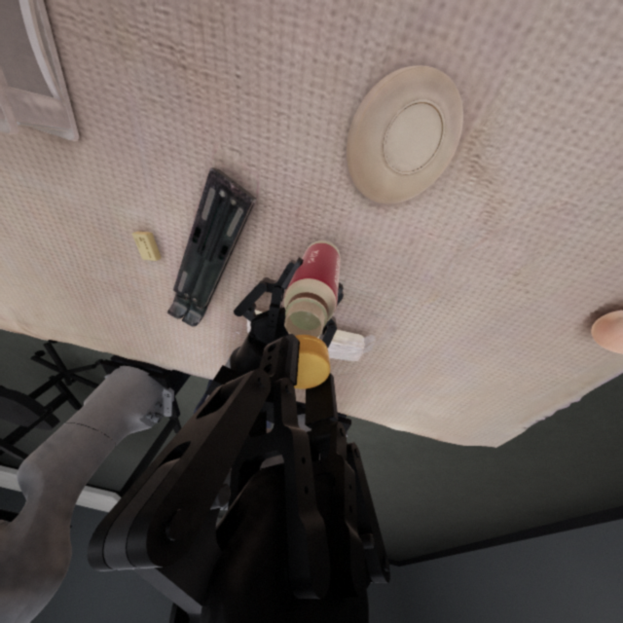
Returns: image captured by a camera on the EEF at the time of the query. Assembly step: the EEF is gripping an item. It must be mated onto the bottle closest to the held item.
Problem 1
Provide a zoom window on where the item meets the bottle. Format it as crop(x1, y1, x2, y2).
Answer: crop(270, 280, 370, 380)
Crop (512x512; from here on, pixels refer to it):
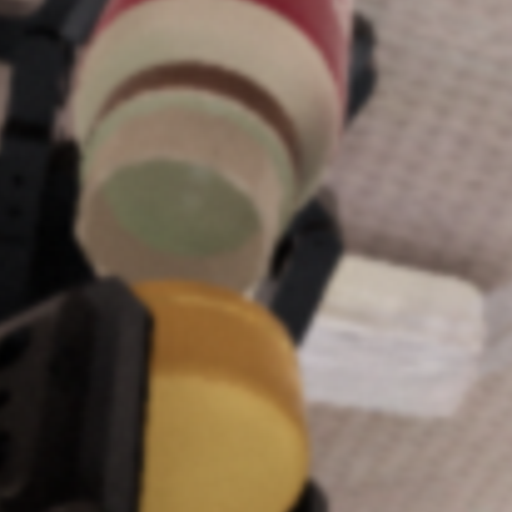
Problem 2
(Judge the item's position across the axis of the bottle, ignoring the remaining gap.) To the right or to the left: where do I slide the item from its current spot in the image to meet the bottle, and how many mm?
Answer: To the left, 4.5 mm
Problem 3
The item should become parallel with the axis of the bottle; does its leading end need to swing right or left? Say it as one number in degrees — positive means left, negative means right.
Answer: -10.7
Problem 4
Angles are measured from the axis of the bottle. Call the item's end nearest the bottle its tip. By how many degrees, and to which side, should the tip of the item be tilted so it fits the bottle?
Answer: 10.7° to the right
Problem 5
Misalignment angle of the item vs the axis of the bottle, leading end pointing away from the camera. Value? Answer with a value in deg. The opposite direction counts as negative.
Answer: +2.2
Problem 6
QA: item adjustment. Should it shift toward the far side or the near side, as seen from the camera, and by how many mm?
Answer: Near side, 6.9 mm
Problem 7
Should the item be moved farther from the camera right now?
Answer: No
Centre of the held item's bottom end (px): (168, 380)
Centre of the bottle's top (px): (174, 235)
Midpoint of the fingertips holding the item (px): (170, 439)
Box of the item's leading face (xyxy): [36, 278, 299, 469]
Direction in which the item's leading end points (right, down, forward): [-0.06, -0.56, 0.83]
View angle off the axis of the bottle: 39.3°
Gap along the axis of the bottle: 25.3 mm
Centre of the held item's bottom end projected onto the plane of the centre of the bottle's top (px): (193, 272)
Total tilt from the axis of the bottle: 10.9°
